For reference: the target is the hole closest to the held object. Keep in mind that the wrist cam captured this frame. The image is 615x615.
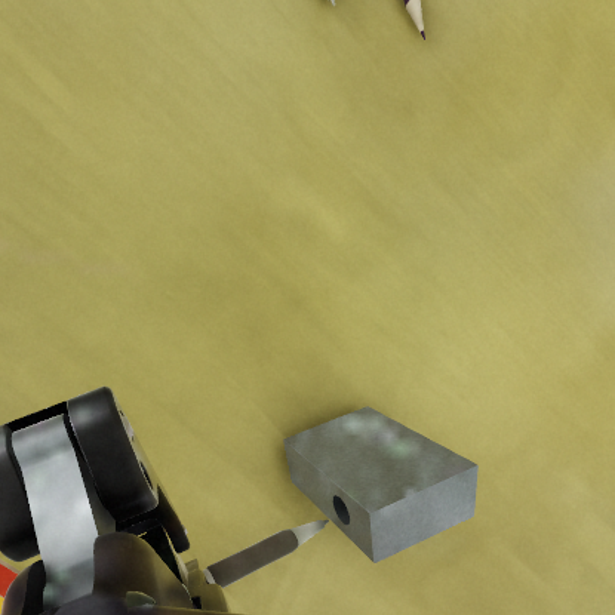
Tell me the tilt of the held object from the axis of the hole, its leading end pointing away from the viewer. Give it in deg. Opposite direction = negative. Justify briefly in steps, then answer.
If it were straight, the held object would be seen about 71° from end-on
It's seen about 62° from end-on
Its back end leans 71 - 62 = 9° toward the viewer, so its leading end points away from the viewer
Final answer: 9
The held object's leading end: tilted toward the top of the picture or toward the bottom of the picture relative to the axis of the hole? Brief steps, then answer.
Leading end at [328, 520]
50 mm back along its center line: [226, 571]
If it were straight, that would be at [221, 567]
The difference has a component of 5.3 px toward the bottom of the picture
At about 2.51 px/mm, that's 5.3 / 2.51 = 2.1 mm
Its back end leans asin(2.1 / 50) = 2° that way, so its leading end points toward the top of the picture
Final answer: Up
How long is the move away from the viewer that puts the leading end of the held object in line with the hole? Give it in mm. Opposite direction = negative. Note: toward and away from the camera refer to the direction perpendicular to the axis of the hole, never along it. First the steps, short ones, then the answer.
Leading end at [328, 520], hole at [341, 510]
Gap along the axis ≈ 4.7 mm
Pushed straight in, it lands at [337, 516]
Its miss has a component of 5.9 px away from the viewer
Scale that way ≈ 0.84 px/mm
Offset = 5.9 / 0.84 = 7.0 mm
Final answer: -7.0
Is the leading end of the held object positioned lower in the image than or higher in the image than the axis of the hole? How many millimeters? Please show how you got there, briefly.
Leading end at [328, 520], hole at [341, 510]
Gap along the axis ≈ 4.7 mm
Pushed straight in, it lands at [337, 516]
Its miss has a component of 4.2 px toward the bottom of the picture
Scale that way ≈ 2.36 px/mm
Offset = 4.2 / 2.36 = 1.8 mm
Final answer: Lower, 1.8 mm
